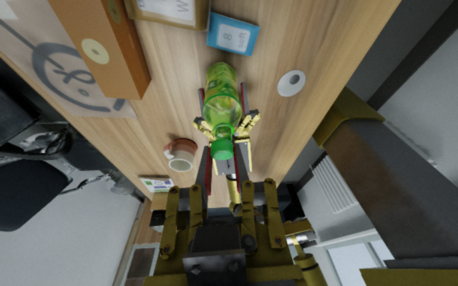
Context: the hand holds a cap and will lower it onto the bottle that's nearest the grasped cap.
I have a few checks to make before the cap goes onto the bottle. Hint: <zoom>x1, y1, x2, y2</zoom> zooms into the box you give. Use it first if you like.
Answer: <zoom>190, 100, 290, 200</zoom>
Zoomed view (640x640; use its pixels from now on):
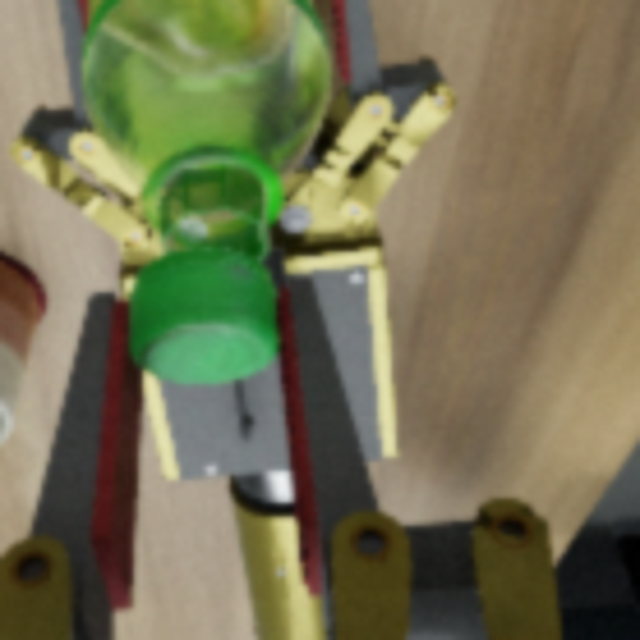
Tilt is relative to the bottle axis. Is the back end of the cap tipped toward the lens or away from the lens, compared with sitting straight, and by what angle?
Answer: Away from the lens, 10.3°
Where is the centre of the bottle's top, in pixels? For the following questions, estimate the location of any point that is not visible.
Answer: (215, 245)
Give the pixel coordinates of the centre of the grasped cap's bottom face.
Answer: (202, 283)
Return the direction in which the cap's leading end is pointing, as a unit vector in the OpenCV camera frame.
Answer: [-0.06, -0.86, 0.51]
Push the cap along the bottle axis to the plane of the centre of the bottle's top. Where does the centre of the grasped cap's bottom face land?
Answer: (201, 236)
